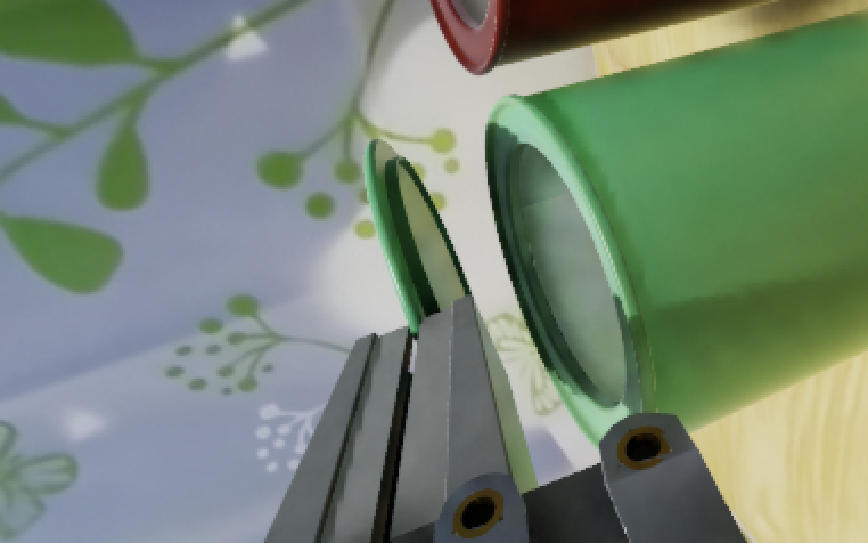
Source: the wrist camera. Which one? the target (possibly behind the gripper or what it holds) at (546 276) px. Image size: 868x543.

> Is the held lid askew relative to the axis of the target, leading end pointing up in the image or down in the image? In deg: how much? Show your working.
Leading end at (450, 275)
10 mm back along its center line: (417, 288)
If it were straight, that would be at (416, 286)
The difference has a component of 2.3 px down in the image
At about 3.53 px/mm, that's 2.3 / 3.53 = 0.7 mm
Its rear end leans asin(0.7 / 10) = 4° that way, so its leading end points up in the image
=> 4° up
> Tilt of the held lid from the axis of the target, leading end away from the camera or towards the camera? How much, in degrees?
13° towards
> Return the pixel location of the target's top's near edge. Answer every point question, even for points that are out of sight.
(611, 261)
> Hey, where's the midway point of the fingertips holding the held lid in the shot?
(433, 366)
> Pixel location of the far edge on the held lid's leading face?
(463, 271)
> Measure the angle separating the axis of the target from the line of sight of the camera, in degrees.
76
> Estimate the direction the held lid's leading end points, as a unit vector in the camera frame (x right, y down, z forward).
[0.92, -0.38, 0.06]
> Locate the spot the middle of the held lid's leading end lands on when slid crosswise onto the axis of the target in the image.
(463, 305)
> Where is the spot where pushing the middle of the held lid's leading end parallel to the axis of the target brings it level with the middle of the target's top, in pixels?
(527, 249)
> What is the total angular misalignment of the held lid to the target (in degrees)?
14
